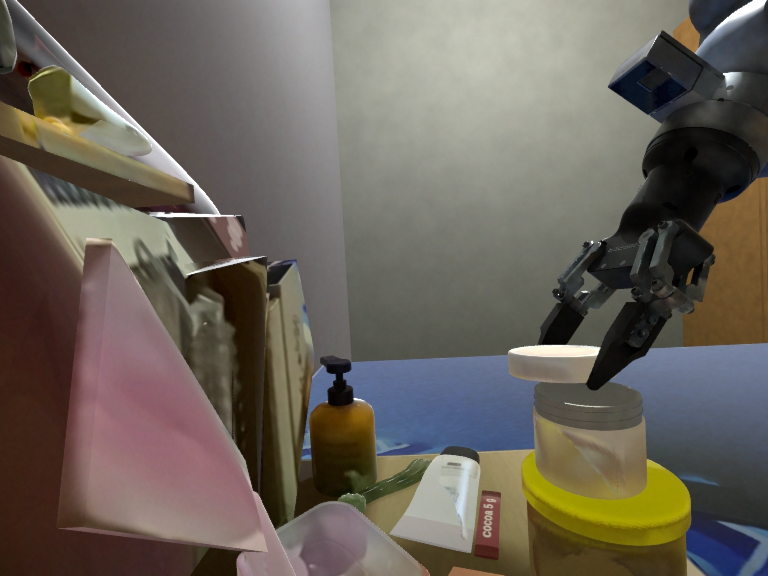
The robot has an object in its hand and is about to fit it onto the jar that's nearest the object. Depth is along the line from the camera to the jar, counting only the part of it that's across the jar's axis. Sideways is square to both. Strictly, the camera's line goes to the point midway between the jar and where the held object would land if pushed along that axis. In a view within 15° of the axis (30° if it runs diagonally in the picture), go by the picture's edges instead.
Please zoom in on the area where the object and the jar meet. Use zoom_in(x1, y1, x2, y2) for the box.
zoom_in(460, 280, 700, 520)
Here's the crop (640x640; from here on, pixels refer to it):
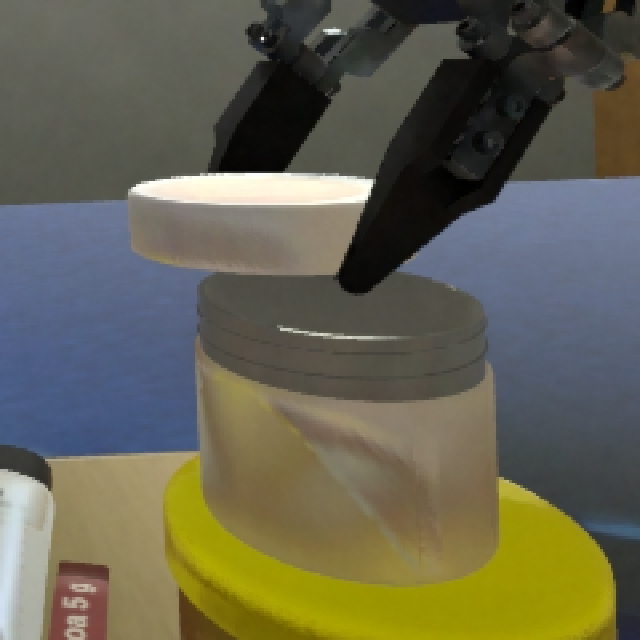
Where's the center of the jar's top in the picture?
(332, 295)
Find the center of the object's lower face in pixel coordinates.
(266, 248)
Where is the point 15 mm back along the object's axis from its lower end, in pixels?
(262, 191)
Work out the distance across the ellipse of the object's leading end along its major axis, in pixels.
286 px
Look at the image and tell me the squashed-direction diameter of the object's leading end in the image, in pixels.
48 px
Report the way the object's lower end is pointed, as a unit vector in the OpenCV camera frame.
[0.05, 1.00, -0.04]
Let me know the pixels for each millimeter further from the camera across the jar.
1.2
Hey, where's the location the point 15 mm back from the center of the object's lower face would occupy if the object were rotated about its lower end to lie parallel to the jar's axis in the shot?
(264, 192)
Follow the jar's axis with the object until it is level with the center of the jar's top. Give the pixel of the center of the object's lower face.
(267, 272)
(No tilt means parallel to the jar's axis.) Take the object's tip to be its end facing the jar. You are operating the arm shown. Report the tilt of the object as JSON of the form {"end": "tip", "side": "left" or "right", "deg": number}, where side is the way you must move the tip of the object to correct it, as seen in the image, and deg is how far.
{"end": "tip", "side": "left", "deg": 2}
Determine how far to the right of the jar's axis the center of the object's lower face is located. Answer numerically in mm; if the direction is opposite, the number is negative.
-14.7
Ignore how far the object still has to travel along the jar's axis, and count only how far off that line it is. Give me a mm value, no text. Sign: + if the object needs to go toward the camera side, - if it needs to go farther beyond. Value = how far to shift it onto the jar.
17.3
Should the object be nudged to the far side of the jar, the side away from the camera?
No
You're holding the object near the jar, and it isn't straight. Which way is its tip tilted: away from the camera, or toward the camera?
toward
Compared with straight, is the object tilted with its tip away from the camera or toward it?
It's tilted with its tip toward the camera.
